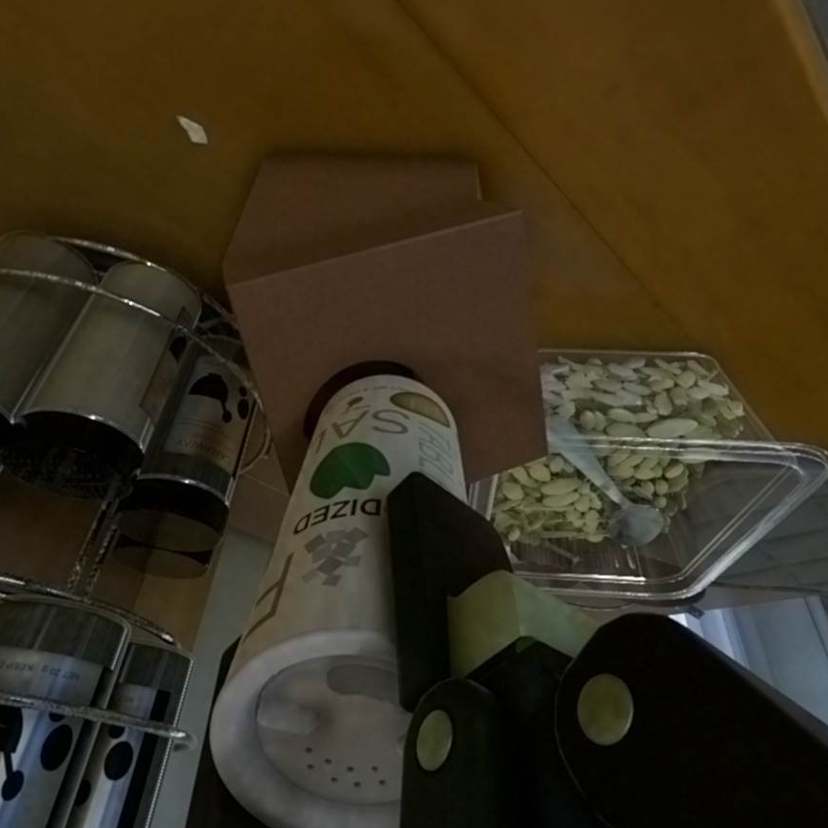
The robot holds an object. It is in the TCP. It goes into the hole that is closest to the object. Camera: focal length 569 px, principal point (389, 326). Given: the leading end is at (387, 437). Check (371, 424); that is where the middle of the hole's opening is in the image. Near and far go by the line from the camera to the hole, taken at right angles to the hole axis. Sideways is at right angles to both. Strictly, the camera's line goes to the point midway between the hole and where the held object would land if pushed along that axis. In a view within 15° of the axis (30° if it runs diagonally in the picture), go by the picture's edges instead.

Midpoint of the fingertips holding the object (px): (360, 582)
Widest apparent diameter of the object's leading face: 137 px
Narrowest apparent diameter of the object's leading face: 123 px
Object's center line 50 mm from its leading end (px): (375, 552)
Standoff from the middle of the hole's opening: 8.4 mm
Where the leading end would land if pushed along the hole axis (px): (379, 424)

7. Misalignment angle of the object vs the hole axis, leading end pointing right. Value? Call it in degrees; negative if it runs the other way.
17

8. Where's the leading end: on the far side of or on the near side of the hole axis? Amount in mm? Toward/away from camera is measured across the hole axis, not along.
Far side, 1.3 mm

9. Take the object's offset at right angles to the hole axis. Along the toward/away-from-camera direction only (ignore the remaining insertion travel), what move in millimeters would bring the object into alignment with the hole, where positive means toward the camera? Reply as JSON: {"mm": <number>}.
{"mm": 1.3}

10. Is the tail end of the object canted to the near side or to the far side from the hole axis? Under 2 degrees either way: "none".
Near side
